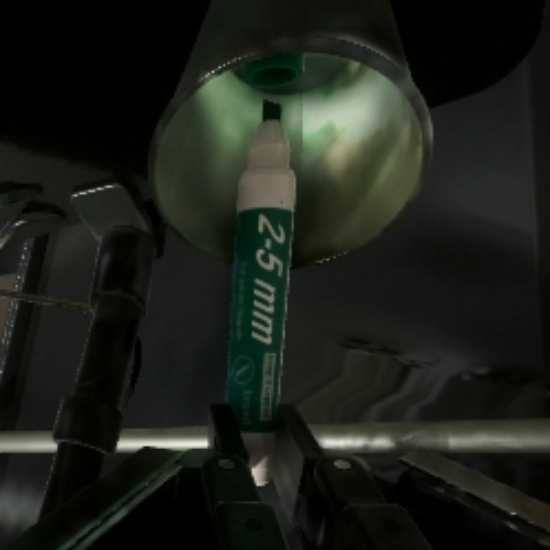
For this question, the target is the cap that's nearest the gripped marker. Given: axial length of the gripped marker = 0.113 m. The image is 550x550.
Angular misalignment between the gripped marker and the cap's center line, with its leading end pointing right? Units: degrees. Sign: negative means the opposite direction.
+1

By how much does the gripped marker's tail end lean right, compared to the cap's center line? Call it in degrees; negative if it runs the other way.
-1

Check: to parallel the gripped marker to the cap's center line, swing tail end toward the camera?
no

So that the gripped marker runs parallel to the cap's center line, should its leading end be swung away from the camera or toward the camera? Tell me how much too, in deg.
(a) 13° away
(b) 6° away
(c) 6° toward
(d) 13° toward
c

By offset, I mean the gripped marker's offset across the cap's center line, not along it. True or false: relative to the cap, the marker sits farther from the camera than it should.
True

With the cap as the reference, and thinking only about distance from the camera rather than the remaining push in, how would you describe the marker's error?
Further from the camera than the target

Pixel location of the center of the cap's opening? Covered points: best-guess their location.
x=272, y=76

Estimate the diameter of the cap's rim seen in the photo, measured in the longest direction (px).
46

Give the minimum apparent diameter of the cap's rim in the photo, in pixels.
18

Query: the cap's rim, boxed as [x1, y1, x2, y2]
[249, 67, 295, 85]

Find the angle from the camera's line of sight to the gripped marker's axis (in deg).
67

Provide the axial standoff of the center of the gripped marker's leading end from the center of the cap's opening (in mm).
4

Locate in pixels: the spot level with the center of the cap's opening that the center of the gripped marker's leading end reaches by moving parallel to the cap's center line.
x=271, y=85

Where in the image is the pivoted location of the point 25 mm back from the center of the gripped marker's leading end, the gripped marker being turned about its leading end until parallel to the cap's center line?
x=265, y=196

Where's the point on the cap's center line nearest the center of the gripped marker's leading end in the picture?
x=271, y=92

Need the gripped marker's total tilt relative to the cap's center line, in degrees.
6
